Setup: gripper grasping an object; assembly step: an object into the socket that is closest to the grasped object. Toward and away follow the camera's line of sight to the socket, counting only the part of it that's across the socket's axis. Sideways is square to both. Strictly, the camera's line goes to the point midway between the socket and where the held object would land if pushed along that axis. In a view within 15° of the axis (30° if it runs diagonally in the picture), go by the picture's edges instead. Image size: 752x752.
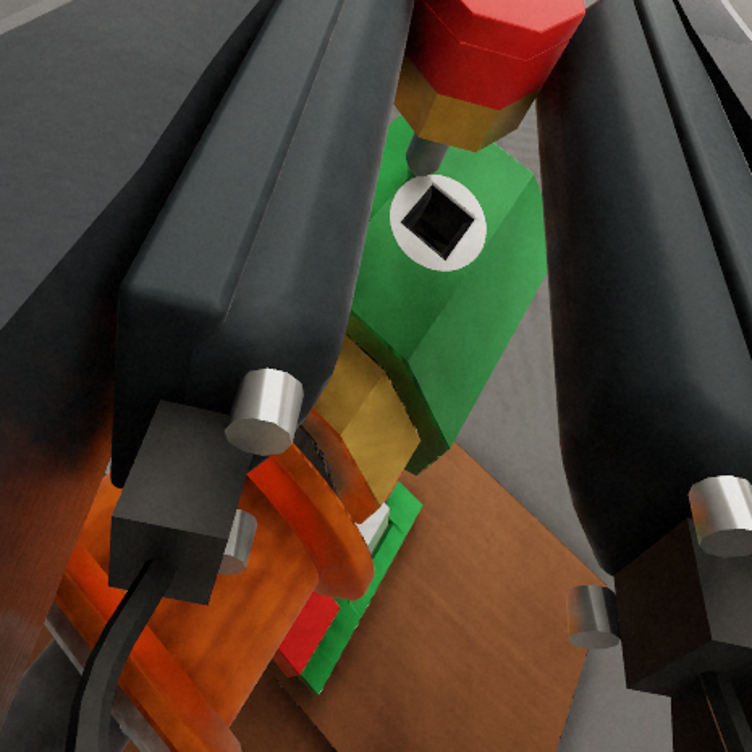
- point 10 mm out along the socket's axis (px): [462, 179]

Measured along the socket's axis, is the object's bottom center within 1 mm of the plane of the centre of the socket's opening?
yes
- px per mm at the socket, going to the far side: 6.9

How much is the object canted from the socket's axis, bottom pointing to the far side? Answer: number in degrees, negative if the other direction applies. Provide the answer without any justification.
1

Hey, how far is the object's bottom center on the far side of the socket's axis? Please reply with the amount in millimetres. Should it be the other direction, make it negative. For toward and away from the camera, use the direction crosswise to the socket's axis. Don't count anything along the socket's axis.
5.2

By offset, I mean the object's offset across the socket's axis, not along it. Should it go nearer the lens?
Yes
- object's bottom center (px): [420, 165]
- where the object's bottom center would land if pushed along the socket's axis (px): [418, 168]
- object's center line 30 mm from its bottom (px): [488, 15]

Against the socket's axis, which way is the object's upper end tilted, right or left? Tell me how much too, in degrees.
left, 1°

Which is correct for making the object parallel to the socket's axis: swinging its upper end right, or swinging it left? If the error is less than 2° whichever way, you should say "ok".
ok
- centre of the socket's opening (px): [439, 220]

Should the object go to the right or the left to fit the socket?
It should go to the right.

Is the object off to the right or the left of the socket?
It's off to the left.
